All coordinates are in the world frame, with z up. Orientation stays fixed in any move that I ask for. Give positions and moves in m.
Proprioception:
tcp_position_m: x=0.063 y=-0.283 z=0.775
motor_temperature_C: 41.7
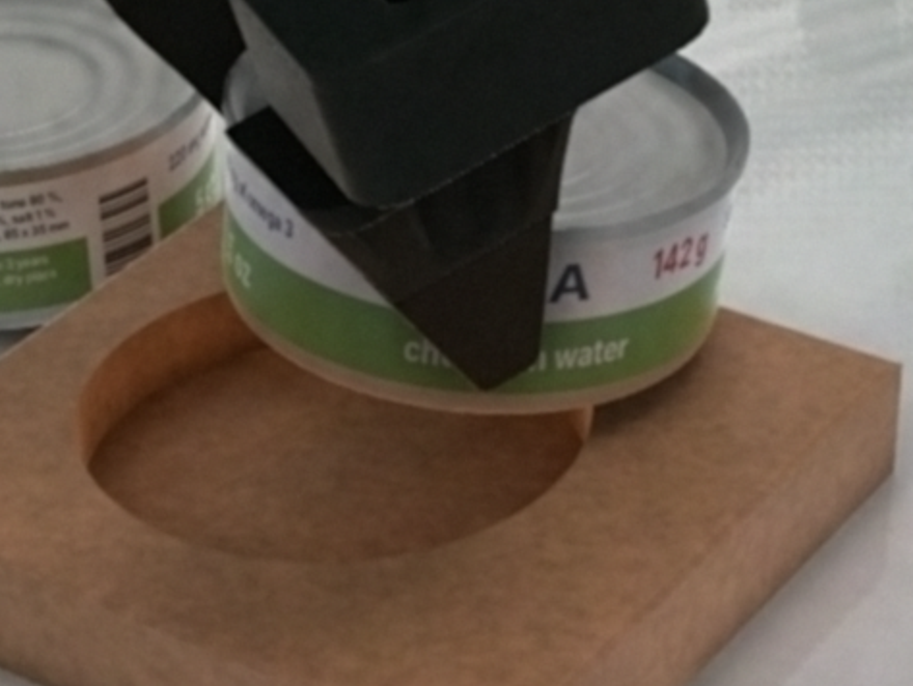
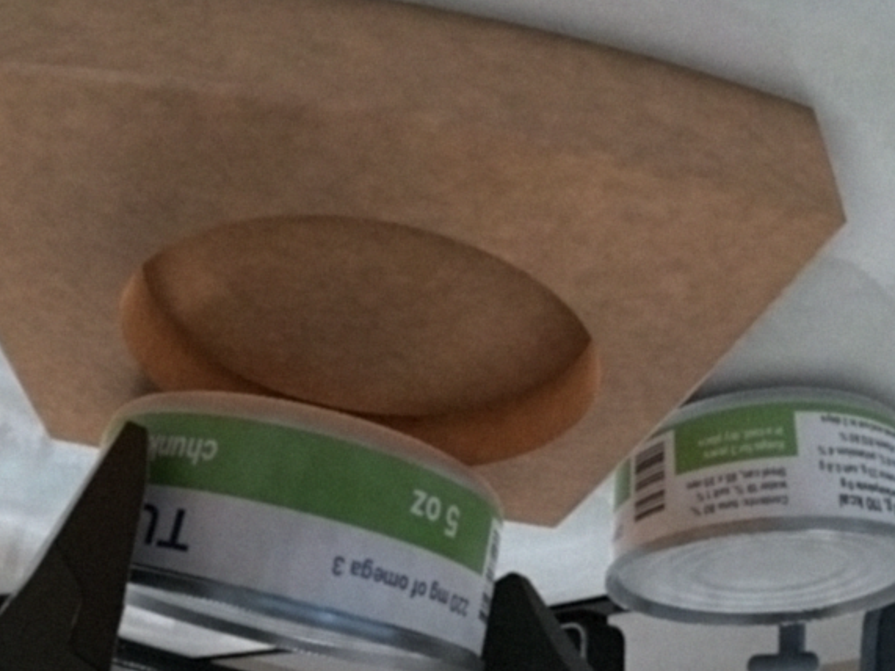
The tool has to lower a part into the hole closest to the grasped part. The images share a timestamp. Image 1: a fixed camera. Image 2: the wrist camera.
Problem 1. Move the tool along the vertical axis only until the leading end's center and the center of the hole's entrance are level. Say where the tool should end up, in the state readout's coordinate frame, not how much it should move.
x=0.063 y=-0.283 z=0.768
